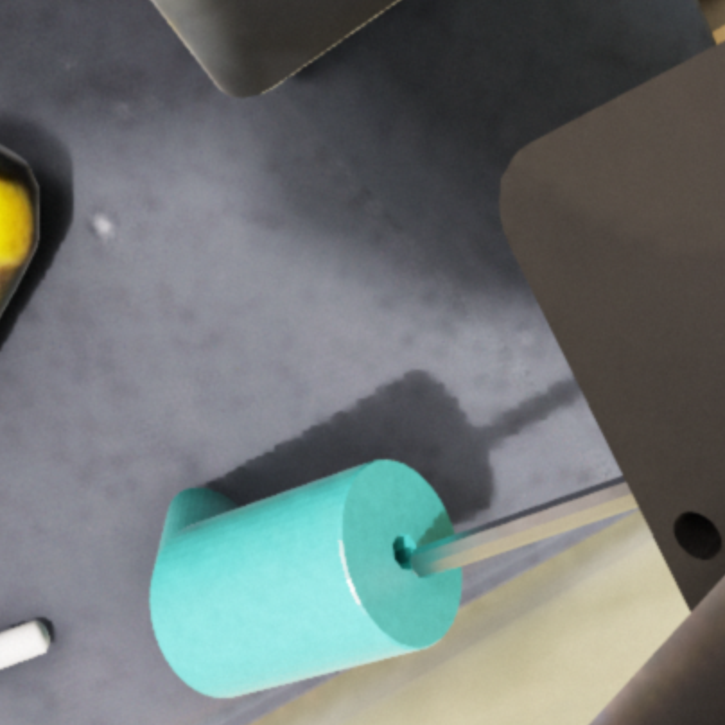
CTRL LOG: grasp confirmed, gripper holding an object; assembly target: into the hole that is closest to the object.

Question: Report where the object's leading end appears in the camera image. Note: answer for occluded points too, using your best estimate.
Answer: (416, 564)
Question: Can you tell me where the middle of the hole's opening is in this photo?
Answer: (405, 551)
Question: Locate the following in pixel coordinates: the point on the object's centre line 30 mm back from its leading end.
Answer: (571, 510)
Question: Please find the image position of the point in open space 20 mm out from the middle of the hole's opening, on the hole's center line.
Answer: (505, 521)
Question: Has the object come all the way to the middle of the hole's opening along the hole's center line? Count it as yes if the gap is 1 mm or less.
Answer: yes
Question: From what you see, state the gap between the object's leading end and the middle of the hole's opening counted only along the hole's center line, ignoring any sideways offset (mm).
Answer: 0.1 mm
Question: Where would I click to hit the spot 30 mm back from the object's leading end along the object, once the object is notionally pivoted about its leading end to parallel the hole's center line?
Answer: (570, 519)
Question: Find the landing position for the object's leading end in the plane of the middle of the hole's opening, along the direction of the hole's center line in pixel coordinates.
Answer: (415, 565)
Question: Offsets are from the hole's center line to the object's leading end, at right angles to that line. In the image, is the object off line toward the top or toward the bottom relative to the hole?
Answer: Toward the bottom
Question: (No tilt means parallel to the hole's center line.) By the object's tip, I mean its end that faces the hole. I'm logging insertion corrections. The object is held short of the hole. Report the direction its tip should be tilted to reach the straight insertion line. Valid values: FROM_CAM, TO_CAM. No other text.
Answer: FROM_CAM
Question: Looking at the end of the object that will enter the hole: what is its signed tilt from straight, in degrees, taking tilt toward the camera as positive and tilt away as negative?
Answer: 2°
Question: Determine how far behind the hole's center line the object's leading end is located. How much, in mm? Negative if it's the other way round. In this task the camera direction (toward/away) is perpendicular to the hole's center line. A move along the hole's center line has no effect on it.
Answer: 1.7
